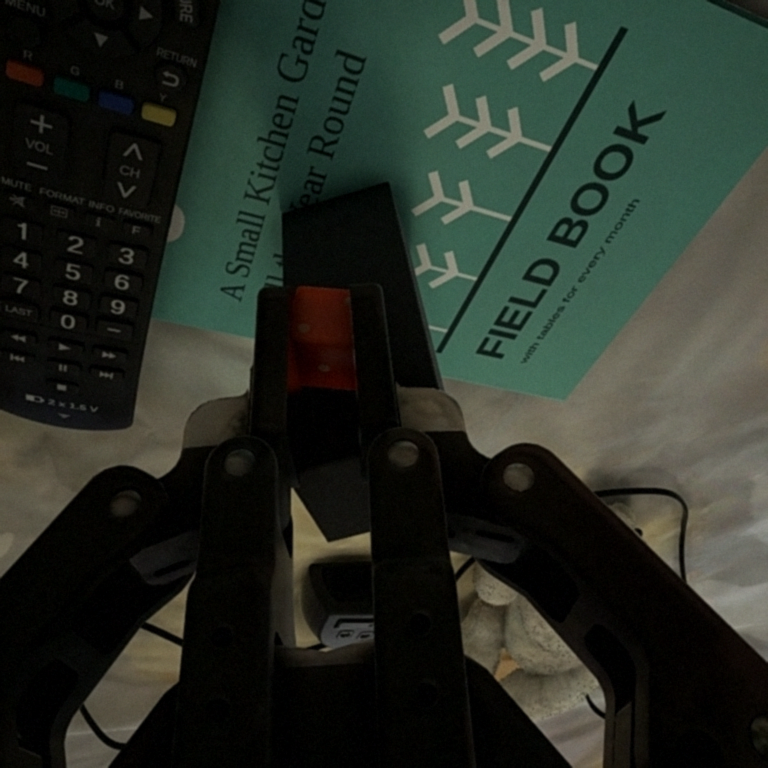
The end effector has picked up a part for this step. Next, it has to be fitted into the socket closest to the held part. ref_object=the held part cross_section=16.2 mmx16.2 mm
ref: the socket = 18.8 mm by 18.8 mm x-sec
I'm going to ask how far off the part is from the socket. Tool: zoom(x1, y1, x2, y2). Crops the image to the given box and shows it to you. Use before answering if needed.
zoom(260, 300, 430, 470)
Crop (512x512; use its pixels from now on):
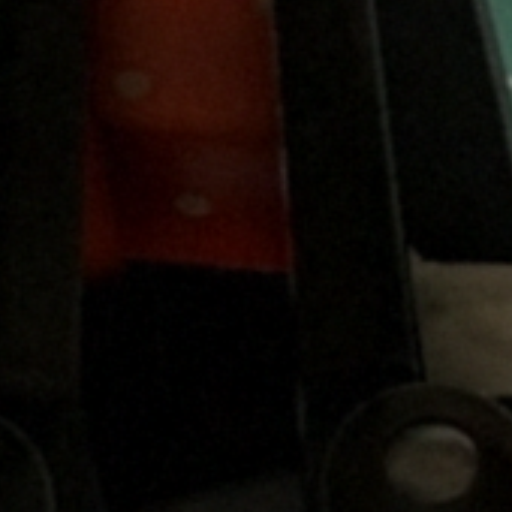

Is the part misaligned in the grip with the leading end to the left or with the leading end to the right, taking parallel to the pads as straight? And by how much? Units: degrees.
Right, 0.4°

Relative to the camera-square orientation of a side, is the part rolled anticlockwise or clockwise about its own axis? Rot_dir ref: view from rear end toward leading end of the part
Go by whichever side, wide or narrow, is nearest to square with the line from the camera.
Clockwise

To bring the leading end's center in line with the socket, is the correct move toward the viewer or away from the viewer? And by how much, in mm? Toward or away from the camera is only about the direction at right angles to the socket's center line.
0 mm

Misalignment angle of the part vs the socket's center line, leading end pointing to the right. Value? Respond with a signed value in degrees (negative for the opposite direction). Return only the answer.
-10.9

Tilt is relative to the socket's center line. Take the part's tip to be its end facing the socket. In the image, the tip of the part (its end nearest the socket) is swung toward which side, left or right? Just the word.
left

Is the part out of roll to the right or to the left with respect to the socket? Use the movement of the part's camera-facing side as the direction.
Left

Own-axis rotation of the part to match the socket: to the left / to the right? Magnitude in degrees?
Right, 14.6°

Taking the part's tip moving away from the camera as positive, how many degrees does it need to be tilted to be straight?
-12.3°

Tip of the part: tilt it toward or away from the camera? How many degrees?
Toward, 12.3°

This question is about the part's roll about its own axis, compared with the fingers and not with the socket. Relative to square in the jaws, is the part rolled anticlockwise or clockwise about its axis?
Clockwise

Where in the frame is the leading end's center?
(220, 185)

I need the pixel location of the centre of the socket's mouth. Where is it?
(265, 275)

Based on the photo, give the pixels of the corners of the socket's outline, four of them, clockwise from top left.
(149, 224), (366, 163), (393, 330), (158, 394)

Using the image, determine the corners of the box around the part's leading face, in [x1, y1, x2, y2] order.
[95, 96, 338, 281]

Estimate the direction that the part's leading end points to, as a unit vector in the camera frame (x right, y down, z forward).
[0.01, 0.58, 0.81]

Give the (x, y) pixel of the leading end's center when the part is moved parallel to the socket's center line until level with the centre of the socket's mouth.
(261, 275)

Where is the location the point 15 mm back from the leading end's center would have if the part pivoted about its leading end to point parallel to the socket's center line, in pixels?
(152, 39)
